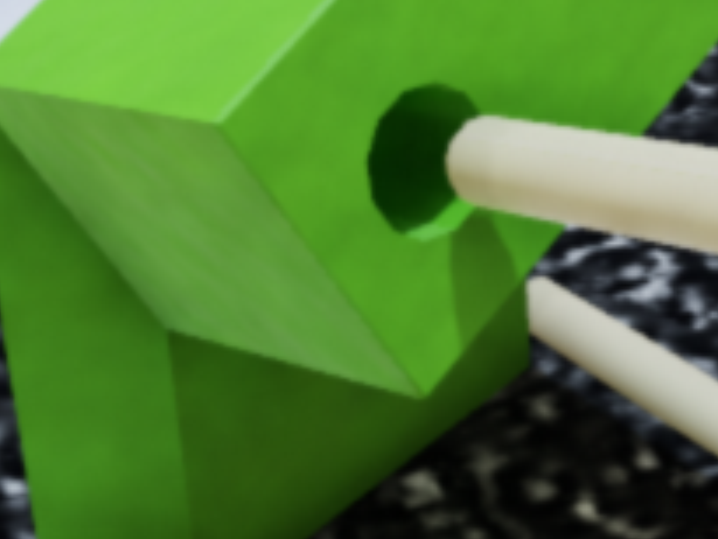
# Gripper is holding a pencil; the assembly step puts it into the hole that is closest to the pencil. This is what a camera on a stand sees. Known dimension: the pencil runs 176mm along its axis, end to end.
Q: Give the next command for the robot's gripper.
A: Tilt the pencil's rear end 5 deg toward the camera, pivoting on its leading end. Move the pencil 1.8 mm toward the camera. Then guide it straight in.
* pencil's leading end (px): (468, 158)
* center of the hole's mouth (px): (430, 161)
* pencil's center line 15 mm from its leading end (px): (602, 181)
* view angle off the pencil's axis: 45 deg
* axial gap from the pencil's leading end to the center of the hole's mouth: 2.6 mm
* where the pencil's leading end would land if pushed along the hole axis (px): (448, 155)
